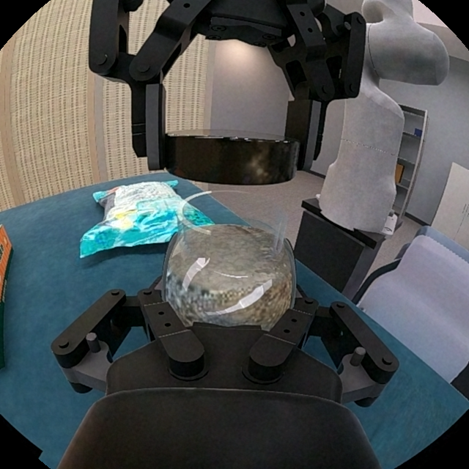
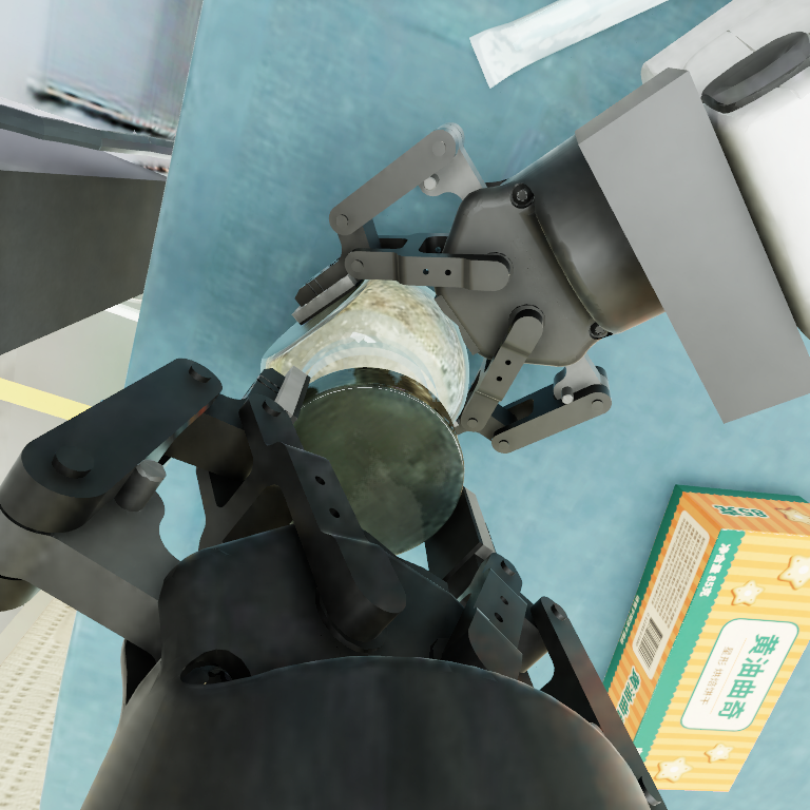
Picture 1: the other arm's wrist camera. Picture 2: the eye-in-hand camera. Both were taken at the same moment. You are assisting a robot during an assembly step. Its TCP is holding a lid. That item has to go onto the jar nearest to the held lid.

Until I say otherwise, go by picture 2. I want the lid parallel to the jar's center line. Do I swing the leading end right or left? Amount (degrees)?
0°

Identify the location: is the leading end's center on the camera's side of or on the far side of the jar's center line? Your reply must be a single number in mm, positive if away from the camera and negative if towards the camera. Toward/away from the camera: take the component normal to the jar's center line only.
+2.8

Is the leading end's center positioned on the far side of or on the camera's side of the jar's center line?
Far side

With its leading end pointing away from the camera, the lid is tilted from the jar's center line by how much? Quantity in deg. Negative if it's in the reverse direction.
0

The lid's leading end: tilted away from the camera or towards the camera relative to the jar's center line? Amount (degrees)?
0°
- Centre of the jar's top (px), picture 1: (232, 208)
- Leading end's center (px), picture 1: (230, 166)
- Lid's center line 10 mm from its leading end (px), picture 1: (232, 146)
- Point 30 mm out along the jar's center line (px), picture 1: (236, 153)
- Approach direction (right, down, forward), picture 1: [-0.07, 0.85, 0.52]
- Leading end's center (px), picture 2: (365, 454)
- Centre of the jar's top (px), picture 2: (365, 421)
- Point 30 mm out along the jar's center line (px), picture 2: (364, 456)
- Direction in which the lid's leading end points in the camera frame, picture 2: [-0.06, -0.37, 0.93]
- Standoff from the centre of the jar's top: 22.8 mm
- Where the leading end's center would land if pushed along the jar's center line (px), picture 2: (366, 428)
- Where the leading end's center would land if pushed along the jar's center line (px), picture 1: (228, 206)

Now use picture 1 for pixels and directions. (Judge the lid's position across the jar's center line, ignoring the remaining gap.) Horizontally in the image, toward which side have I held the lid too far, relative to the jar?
The left.

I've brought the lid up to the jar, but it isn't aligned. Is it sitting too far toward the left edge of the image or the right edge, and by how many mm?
The left edge, 2.4 mm

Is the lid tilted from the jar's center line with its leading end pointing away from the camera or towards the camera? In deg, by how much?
0°
